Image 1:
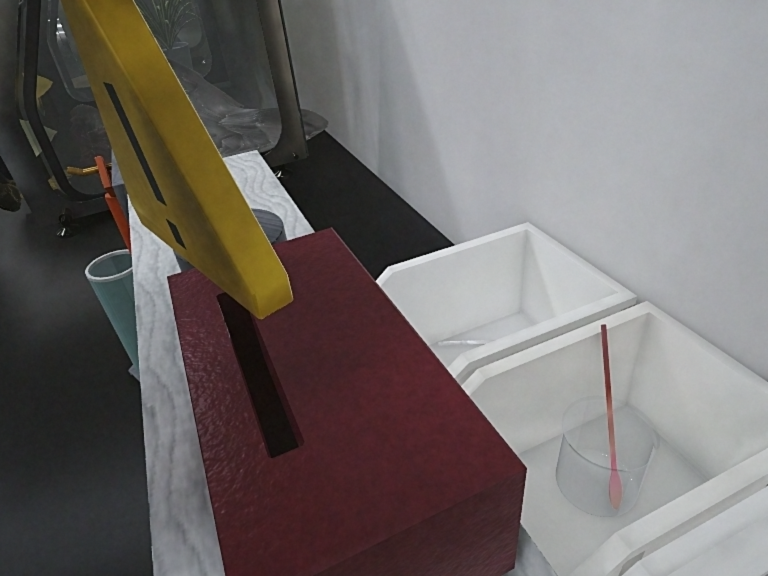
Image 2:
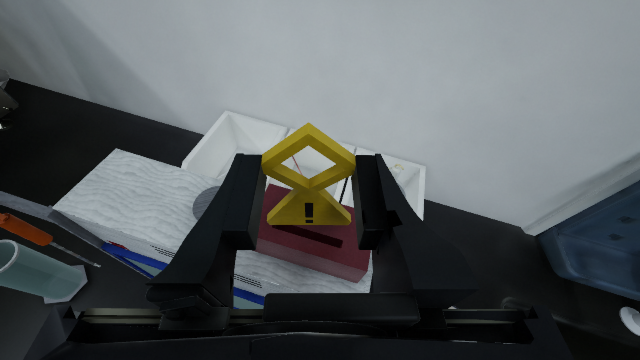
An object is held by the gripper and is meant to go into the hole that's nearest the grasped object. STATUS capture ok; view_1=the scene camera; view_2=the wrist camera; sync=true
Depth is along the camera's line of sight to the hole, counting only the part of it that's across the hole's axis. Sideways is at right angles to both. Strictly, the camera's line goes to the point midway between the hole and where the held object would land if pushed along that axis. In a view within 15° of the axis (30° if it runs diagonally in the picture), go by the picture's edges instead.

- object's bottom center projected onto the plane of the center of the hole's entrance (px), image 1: [242, 362]
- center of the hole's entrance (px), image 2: [307, 233]
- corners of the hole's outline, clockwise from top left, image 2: [274, 219], [343, 240], [341, 248], [271, 227]
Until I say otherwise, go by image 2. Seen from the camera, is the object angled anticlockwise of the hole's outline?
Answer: Yes
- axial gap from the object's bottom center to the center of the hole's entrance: 30.4 mm
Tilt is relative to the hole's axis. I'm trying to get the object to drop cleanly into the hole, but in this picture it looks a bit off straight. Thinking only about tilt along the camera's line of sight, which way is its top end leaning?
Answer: Toward the camera
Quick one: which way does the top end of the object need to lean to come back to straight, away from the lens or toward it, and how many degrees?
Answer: Away from the lens, 3°
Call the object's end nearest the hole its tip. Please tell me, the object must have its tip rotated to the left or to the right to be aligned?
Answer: To the left.
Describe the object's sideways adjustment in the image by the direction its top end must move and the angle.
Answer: Right, 3°
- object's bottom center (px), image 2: [309, 221]
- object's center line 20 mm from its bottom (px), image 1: [166, 166]
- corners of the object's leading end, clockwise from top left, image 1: [142, 225], [168, 213], [296, 302], [261, 323]
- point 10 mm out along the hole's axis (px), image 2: [308, 229]
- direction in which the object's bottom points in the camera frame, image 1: [0.16, 0.81, 0.57]
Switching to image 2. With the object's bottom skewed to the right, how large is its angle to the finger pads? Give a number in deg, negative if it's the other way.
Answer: 0
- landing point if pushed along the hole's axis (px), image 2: [307, 237]
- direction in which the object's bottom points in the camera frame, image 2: [-0.03, 0.55, 0.84]
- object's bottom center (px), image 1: [205, 257]
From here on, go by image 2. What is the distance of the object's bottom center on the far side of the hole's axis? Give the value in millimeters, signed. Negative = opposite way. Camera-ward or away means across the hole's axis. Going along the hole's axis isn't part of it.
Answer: -2.8
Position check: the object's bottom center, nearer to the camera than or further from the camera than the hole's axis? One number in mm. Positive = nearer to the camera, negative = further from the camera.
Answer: 2.8
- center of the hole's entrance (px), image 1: [252, 356]
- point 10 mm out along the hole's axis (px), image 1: [242, 325]
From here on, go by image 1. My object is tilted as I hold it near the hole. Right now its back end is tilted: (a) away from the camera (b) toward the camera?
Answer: a
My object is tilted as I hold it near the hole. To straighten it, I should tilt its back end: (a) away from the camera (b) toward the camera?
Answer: b
